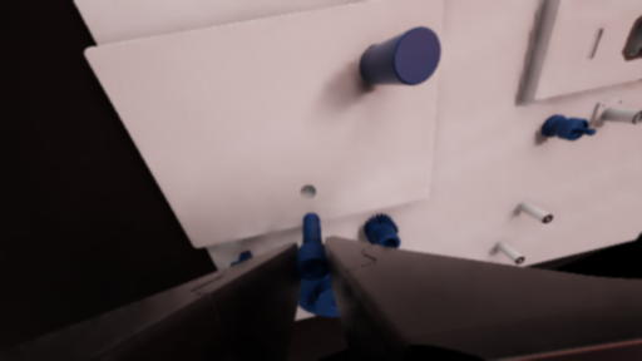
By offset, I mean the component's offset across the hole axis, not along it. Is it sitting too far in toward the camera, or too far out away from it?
Too far out away from it
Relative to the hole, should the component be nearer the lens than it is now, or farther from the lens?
Nearer
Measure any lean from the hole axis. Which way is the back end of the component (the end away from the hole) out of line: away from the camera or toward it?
Away from the camera
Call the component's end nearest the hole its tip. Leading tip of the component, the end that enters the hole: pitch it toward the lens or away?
Away
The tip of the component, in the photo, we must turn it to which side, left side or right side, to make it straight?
left
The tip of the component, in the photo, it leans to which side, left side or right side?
right
